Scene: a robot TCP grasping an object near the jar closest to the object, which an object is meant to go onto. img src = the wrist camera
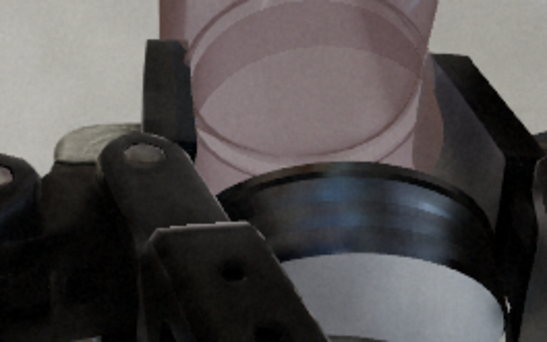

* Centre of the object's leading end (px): (332, 252)
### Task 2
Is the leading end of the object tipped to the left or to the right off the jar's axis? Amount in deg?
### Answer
Right, 2 deg
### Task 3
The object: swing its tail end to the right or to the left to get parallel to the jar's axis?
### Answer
Right
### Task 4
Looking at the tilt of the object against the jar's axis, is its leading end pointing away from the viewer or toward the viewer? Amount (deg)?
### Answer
Toward, 10 deg
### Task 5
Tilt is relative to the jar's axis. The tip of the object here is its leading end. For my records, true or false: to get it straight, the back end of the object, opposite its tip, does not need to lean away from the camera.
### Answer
True
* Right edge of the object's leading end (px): (494, 240)
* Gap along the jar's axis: 13 mm
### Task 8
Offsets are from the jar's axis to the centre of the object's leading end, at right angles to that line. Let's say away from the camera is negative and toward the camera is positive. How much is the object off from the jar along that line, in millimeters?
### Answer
-8 mm
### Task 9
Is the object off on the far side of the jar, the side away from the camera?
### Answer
Yes
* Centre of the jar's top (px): (317, 145)
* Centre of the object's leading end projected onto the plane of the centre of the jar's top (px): (321, 182)
